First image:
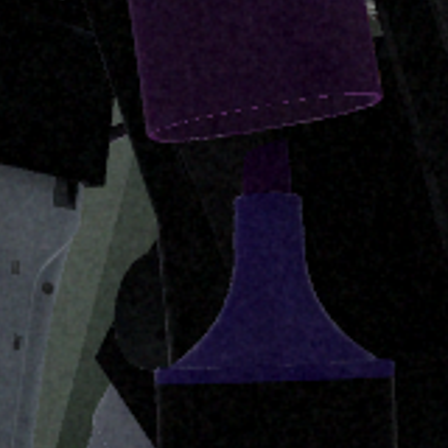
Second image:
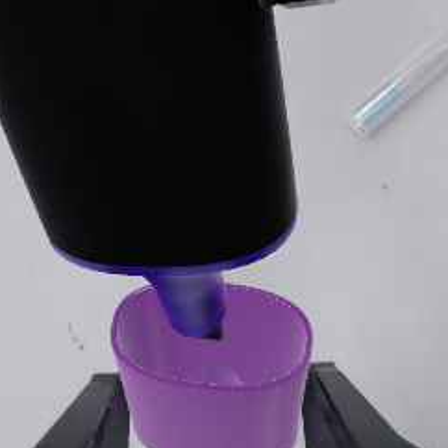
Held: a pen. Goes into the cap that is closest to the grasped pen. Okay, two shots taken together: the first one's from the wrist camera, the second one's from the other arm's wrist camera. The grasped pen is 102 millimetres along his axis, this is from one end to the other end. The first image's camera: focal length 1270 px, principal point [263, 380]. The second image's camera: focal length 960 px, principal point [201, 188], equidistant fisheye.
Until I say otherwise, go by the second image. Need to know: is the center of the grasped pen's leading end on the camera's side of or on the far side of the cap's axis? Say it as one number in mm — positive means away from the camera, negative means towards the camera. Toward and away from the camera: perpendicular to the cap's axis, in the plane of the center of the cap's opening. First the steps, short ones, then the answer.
The second image: leading end at [205, 337], cap at [211, 333]
The first image: leading end at [266, 139], cap at [265, 118]
Let g be the gap along the axis, d the offset away from the second image's camera, and s the offset to the right in the second image
s ≈ -0.7 mm
In the second image it looks -0.5 mm out along the axis: 0.49 g + 0.87 d + 0.01 s = -0.5
In the first image it looks 2.4 mm out along the axis: 0.99 g - 0.16 d - 0.04 s = 2.4
Solving: g = 2.1 mm, d = -1.8 mm
Answer: -1.8
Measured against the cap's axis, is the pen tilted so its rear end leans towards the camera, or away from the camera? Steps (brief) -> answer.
Leading end at [205, 337]
50 mm back along its center line: [126, 46]
If it were straight, that would be at [188, 58]
The difference has a component of 18.7 px away from the camera
At about 7.75 px/mm, that's 18.7 / 7.75 = 2.4 mm
Its rear end leans asin(2.4 / 50) = 3° that way, so its leading end points towards the camera
Answer: Away
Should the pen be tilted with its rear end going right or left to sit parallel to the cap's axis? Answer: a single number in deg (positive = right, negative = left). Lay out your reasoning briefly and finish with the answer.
Leading end at [205, 337]
50 mm back along its center line: [126, 46]
If it were straight, that would be at [188, 58]
The difference has a component of 62.1 px left
At about 11.24 px/mm, that's 62.1 / 11.24 = 5.5 mm
Its rear end leans asin(5.5 / 50) = 6° that way, so its leading end points right
Answer: +6
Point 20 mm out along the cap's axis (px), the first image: [292, 292]
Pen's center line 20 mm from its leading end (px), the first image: [272, 313]
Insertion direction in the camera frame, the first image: [-0.16, -0.99, -0.04]
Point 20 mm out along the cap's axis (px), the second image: [206, 247]
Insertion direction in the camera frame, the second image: [0.03, 0.61, 0.79]
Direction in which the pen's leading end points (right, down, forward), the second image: [0.15, 0.64, 0.75]
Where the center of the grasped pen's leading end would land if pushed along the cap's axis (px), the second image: [206, 345]
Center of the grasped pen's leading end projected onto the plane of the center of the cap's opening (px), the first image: [263, 121]
